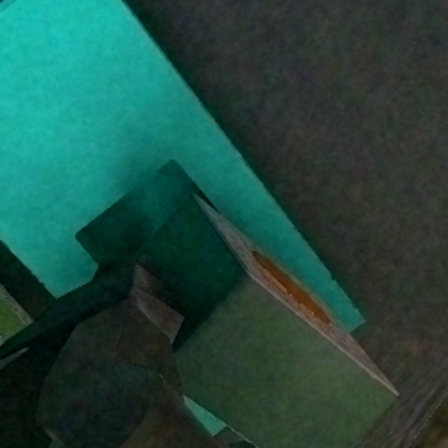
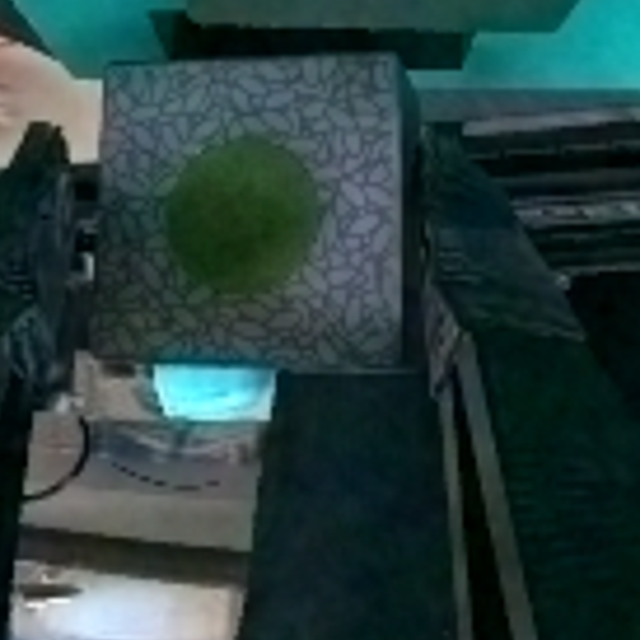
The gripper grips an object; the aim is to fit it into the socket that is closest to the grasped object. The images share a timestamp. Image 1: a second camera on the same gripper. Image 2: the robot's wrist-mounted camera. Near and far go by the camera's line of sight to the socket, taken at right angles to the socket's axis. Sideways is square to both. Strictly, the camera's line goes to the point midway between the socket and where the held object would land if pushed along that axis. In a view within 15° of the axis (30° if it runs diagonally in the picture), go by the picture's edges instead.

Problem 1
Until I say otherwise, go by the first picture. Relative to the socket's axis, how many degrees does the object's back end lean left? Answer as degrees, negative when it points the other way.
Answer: -1

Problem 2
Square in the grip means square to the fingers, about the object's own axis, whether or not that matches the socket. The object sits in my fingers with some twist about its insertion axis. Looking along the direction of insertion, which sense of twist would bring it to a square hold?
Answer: Clockwise

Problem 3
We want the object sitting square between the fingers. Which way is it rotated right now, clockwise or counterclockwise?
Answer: Right now it's rotated counterclockwise, by 13°.

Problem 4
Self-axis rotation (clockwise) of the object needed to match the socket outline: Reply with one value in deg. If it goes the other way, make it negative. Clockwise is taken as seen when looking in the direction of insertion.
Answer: 11

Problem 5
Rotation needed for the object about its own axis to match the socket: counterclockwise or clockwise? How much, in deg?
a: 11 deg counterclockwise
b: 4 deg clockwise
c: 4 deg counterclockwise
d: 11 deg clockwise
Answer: d

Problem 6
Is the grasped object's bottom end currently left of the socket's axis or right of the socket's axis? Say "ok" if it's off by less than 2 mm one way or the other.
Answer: Right

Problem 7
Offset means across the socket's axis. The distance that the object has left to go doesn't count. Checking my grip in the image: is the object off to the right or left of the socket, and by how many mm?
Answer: Right, 5 mm

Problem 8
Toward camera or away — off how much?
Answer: 5 mm away from the camera.

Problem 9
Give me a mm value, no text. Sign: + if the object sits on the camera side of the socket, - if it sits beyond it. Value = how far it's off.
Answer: -5
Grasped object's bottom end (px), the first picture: (222, 286)
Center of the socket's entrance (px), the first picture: (184, 269)
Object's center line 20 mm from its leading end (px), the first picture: (252, 336)
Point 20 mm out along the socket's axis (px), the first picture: (209, 318)
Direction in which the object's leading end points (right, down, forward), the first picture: [-0.23, -0.34, 0.91]
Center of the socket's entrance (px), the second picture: (314, 42)
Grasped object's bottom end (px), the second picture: (266, 76)
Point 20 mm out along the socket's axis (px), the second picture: (310, 200)
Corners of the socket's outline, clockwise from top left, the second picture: (144, 8), (482, 15), (461, 70), (170, 64)
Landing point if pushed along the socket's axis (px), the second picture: (267, 49)
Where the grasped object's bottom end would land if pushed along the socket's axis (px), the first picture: (217, 278)

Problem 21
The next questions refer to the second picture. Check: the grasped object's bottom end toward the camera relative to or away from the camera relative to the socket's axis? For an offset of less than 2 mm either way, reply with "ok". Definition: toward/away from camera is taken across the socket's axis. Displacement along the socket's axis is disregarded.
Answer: Away

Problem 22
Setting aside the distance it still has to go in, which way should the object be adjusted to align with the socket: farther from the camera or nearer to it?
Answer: Nearer
